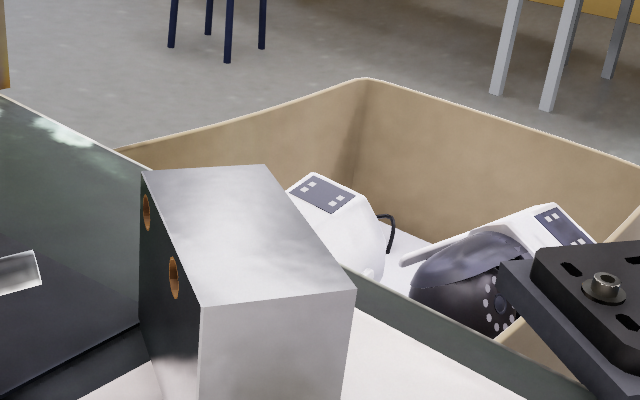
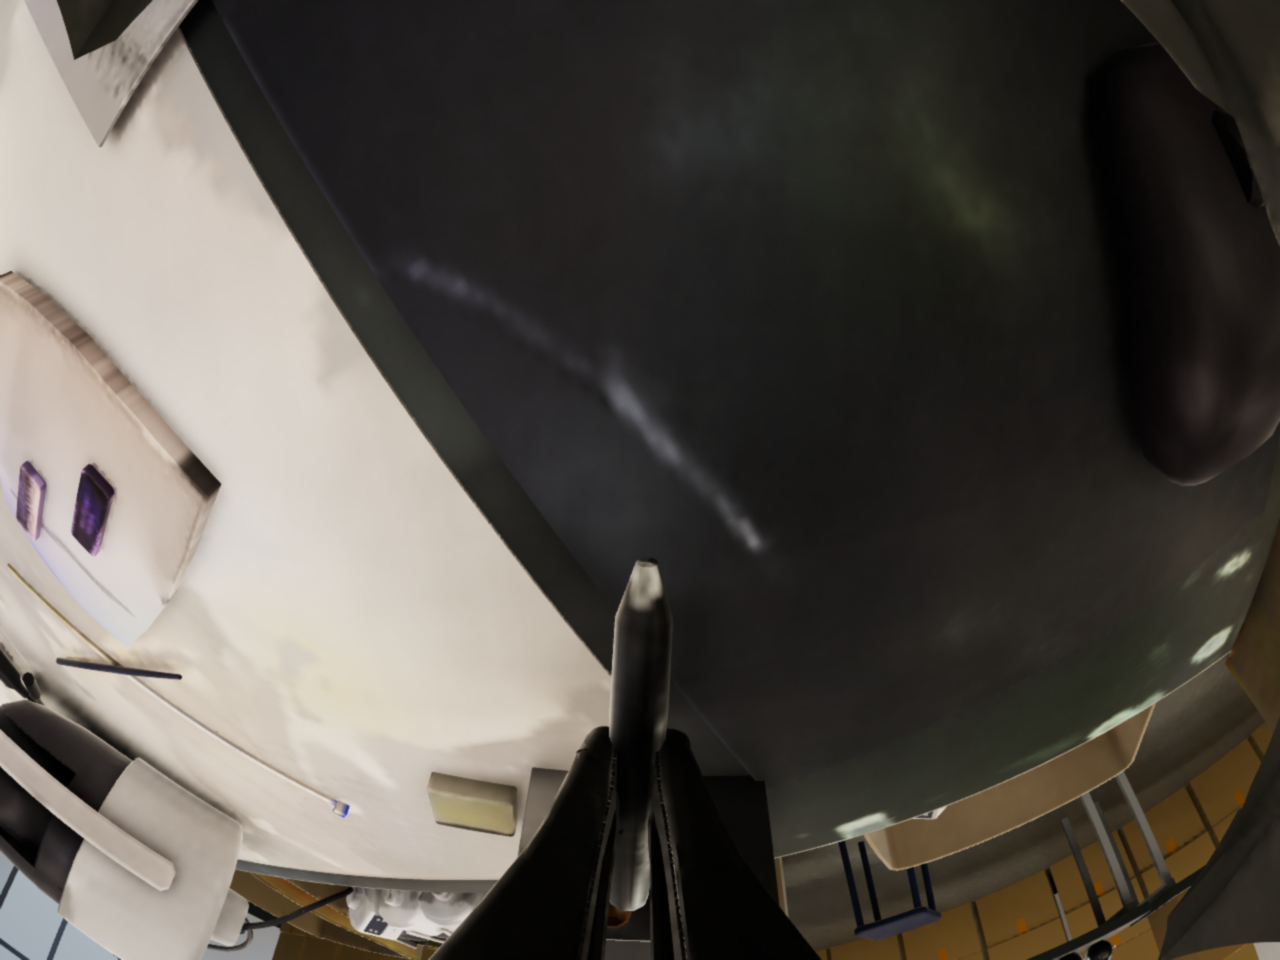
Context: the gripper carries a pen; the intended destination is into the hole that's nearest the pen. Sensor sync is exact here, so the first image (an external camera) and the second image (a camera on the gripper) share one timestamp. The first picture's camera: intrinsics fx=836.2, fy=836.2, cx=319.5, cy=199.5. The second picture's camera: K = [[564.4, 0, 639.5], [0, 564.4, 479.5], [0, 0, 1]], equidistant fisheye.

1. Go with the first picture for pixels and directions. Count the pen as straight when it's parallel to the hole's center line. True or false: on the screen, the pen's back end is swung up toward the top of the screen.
False

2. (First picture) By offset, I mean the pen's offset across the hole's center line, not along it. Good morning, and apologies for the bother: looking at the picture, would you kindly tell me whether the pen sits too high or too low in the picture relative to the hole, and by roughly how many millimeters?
Too high, by 7 mm

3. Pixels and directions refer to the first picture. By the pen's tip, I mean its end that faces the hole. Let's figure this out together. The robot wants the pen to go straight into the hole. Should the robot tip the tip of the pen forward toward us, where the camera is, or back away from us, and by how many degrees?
Back away from us, 6 degrees.

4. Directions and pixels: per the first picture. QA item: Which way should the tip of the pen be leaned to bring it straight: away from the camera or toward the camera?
The tip should be leaned 6° away from the camera.

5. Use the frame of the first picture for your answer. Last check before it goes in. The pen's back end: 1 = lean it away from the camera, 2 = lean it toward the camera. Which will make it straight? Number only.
2
